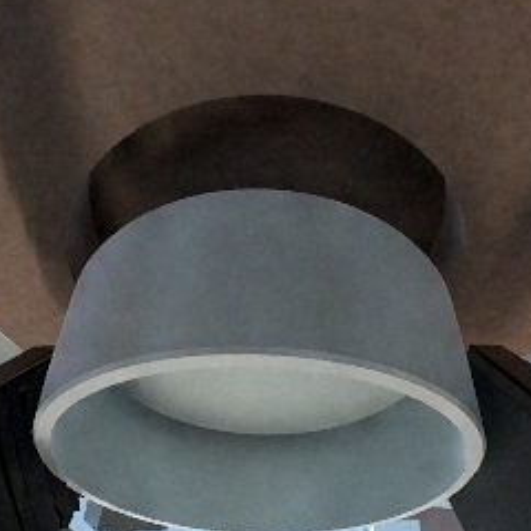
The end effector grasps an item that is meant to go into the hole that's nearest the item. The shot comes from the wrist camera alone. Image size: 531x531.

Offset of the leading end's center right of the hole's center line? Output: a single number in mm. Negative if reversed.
0
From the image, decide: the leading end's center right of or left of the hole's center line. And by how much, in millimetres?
0 mm
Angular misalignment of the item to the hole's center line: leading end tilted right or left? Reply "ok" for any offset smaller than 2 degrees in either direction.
ok
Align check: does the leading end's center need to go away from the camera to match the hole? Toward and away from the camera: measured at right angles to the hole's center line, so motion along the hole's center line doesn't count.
No
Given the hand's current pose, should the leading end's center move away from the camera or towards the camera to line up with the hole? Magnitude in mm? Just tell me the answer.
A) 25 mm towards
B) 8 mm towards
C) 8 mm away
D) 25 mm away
B
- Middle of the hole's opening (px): (265, 278)
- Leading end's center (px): (261, 339)
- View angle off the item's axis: 53 degrees
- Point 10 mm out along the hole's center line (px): (264, 322)
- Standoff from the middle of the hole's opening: 8 mm
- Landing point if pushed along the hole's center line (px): (262, 305)
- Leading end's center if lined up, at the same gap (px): (264, 313)
